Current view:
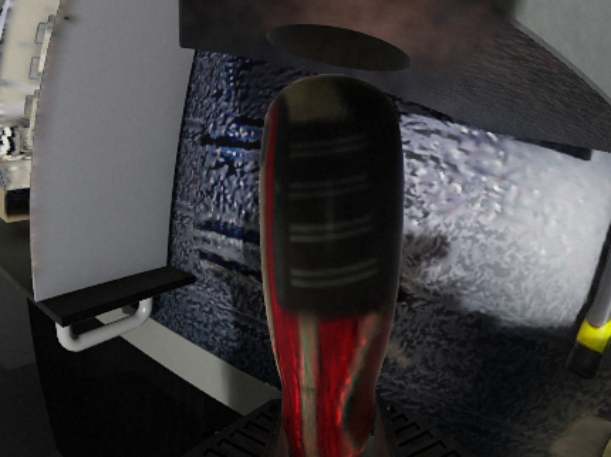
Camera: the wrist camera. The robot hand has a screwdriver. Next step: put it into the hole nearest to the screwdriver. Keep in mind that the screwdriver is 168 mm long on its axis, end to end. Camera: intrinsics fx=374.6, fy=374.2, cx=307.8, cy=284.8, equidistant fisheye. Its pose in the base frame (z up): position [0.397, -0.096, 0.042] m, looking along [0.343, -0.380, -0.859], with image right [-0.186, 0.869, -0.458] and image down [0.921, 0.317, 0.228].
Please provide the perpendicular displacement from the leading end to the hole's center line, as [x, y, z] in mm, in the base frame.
[0.0, 0.4, 0.2]

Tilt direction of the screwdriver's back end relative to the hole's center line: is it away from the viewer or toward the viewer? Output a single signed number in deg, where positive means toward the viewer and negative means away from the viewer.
7

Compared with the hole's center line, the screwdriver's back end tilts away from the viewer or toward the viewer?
Toward

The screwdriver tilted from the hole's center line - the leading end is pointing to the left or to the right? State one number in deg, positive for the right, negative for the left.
-11

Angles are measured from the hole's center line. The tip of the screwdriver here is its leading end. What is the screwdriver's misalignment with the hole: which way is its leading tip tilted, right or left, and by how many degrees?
Left, 11 degrees

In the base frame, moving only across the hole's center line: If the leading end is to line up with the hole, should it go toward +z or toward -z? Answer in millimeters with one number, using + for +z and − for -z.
0.2

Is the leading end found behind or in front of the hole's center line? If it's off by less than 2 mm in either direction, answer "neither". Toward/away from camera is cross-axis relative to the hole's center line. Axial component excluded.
neither

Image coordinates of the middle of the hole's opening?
x=338, y=50

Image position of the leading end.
x=331, y=78

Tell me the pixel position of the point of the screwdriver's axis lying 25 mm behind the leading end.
x=332, y=185

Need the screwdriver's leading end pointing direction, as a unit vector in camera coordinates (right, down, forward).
[0.00, -0.97, -0.24]

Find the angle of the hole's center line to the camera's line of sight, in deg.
74

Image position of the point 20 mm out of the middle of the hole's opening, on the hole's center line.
x=322, y=132

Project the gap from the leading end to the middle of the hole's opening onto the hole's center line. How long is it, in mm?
7.0 mm

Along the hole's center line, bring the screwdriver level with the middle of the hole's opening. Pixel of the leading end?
x=337, y=50
